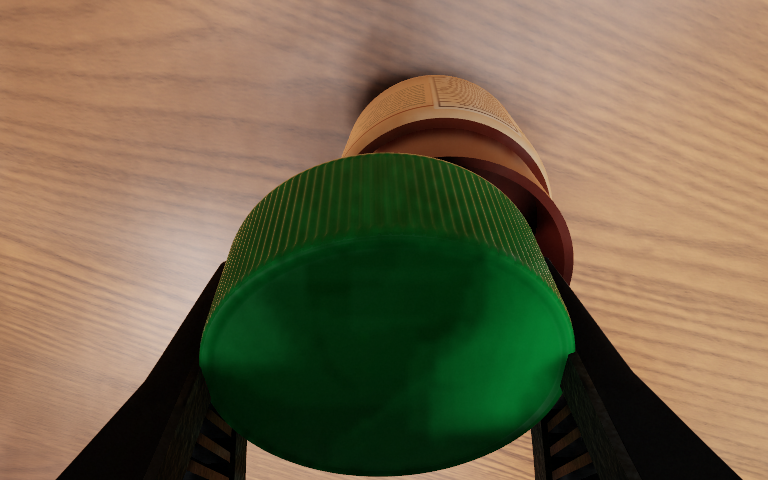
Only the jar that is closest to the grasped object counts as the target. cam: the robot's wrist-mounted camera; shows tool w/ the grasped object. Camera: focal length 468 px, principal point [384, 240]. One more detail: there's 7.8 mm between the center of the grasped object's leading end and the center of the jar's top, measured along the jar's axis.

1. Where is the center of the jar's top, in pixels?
[444, 275]
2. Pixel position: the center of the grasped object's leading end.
[384, 291]
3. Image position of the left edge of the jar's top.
[320, 277]
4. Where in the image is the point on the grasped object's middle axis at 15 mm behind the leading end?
[387, 343]
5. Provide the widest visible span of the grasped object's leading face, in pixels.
310
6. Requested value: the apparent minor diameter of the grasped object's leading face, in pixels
235
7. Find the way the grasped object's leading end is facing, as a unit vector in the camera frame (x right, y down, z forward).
[-0.03, -0.59, 0.81]
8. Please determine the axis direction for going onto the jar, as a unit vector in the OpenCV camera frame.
[0.05, -0.48, 0.87]
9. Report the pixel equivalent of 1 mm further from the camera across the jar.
3.6
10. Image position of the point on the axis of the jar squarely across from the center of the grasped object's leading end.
[447, 295]
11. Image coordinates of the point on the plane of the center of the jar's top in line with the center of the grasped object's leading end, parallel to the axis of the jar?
[386, 272]
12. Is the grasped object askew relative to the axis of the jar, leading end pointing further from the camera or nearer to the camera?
nearer
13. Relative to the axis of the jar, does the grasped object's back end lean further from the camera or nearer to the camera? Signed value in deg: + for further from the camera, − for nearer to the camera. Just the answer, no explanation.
7
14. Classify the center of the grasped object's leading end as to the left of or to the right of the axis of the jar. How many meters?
0.0138 m left
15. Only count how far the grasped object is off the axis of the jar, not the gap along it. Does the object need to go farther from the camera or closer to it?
Farther from the camera, by 1.1 mm.
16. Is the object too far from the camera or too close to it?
Too close to the camera, by 1.1 mm.
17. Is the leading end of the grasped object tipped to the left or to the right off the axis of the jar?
left
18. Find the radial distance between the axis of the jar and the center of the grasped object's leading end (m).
0.0139
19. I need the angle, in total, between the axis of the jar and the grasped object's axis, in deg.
8
